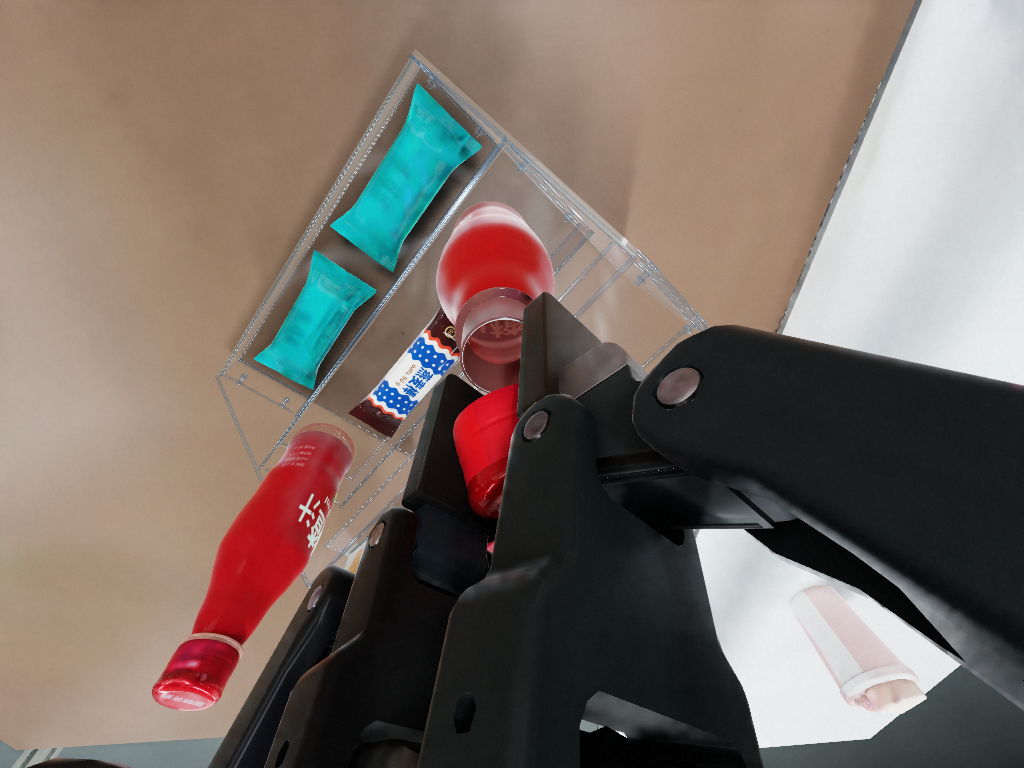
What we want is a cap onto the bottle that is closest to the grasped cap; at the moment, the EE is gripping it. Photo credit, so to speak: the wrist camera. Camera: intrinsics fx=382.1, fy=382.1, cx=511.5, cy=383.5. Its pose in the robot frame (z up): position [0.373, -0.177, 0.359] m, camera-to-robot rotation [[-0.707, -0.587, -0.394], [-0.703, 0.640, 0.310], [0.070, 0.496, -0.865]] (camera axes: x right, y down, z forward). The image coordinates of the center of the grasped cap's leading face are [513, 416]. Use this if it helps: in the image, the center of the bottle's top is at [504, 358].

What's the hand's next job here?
Swing the cap's tail end 10° to the left and 29° toward the viewer, pivoting on its leading end. Move the cap 4 mm toward the viewer. Then guide it straight on.

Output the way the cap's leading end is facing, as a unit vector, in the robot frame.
[0.48, -0.17, -0.86]

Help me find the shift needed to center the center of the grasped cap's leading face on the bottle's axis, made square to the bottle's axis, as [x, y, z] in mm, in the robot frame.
[3.5, -2.1, 0.0]

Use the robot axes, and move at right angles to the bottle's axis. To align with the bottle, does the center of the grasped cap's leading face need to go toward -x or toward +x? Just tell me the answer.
+x

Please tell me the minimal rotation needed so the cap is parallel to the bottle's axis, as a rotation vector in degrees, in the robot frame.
[10, 29, 0]
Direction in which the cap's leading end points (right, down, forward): [-0.28, -0.82, 0.50]
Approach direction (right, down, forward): [-0.07, -0.50, 0.87]
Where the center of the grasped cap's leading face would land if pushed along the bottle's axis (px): [507, 371]
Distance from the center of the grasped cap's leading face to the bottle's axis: 4 mm
